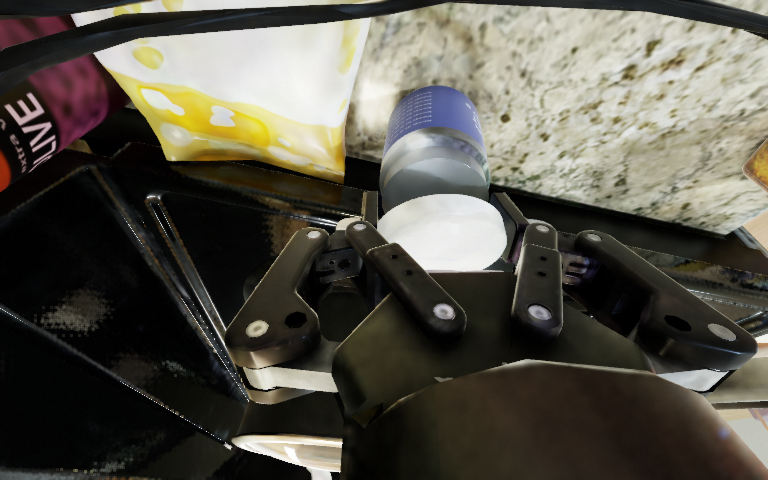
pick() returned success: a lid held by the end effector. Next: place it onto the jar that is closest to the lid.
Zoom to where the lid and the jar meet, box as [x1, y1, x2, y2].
[330, 80, 550, 300]
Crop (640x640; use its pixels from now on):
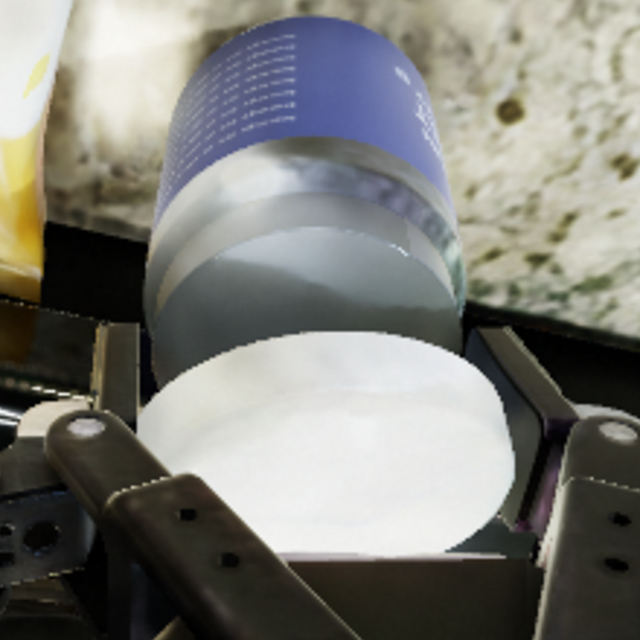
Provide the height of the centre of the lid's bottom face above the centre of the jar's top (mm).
19.4 mm
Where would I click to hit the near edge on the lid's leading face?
(307, 331)
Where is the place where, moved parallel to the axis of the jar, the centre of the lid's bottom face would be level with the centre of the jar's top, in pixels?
(306, 379)
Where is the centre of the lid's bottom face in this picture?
(310, 453)
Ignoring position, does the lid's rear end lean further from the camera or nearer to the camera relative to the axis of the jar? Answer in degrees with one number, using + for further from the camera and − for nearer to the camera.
9.2
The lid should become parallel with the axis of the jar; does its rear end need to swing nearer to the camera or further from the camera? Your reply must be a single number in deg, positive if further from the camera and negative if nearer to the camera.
-9.2
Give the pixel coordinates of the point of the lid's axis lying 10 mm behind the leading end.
(316, 501)
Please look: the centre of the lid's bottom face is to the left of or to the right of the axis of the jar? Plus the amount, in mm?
right, 0.6 mm
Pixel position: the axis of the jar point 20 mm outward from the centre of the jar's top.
(306, 439)
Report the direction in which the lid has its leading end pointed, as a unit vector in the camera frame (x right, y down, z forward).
[-0.01, -0.84, 0.54]
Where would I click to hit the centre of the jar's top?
(302, 362)
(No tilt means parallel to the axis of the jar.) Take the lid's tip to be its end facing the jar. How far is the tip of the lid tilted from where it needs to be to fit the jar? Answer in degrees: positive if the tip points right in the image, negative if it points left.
-3.8°
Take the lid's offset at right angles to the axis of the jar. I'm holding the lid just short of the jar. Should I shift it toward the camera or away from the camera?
I should shift it toward the camera.
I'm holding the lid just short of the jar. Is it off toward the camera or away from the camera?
It's off away from the camera.
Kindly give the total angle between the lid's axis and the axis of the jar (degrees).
10.0°
